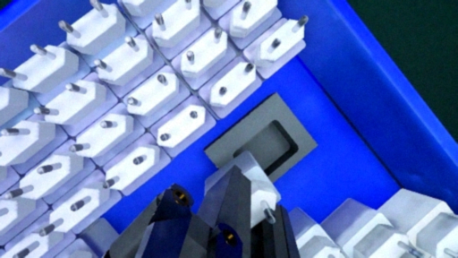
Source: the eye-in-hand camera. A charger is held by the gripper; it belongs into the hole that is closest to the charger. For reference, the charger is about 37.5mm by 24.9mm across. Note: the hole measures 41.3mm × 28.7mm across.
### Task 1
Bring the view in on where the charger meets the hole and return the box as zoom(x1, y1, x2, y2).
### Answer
zoom(130, 58, 330, 258)
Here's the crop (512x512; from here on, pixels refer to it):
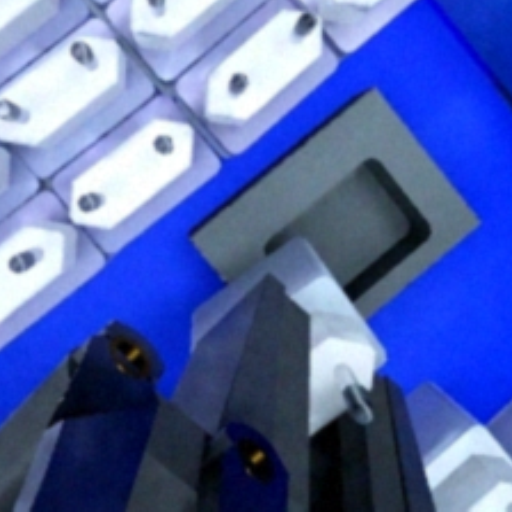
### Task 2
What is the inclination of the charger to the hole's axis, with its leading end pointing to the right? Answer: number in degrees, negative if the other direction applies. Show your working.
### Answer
Leading end at [270, 308]
50 mm back along its center line: [294, 380]
If it were straight, that would be at [298, 352]
The difference has a component of 4.0 px to the left
At about 4.83 px/mm, that's 4.0 / 4.83 = 0.8 mm
Its back end leans asin(0.8 / 50) = 1° that way, so its leading end points to the right
So: +1
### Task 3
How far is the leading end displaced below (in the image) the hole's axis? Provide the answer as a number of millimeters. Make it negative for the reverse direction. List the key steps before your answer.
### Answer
Leading end at [270, 308], hole at [348, 240]
Gap along the axis ≈ 2.8 mm
Pushed straight in, it lands at [269, 306]
Its miss has a component of 65.8 px toward the bottom of the picture
Scale that way ≈ 3.62 px/mm
Offset = 65.8 / 3.62 = 18.2 mm
So: +18.2
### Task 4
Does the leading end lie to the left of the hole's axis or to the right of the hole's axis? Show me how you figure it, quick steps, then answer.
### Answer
Leading end at [270, 308], hole at [348, 240]
Gap along the axis ≈ 2.8 mm
Pushed straight in, it lands at [269, 306]
Its miss has a component of 78.8 px to the left
Scale that way ≈ 3.57 px/mm
Offset = 78.8 / 3.57 = 22.1 mm
So: left
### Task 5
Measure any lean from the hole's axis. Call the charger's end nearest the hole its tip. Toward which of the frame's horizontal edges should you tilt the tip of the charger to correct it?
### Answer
Toward the bottom edge
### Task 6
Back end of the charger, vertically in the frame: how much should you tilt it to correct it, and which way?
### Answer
7°, up
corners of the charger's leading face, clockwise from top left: [187, 313], [300, 231], [352, 303], [241, 383]
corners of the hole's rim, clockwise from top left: [258, 247], [373, 153], [436, 232], [323, 327]
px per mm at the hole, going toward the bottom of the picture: 3.6
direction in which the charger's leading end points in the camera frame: [-0.07, -0.13, 0.99]
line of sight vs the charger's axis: 18°
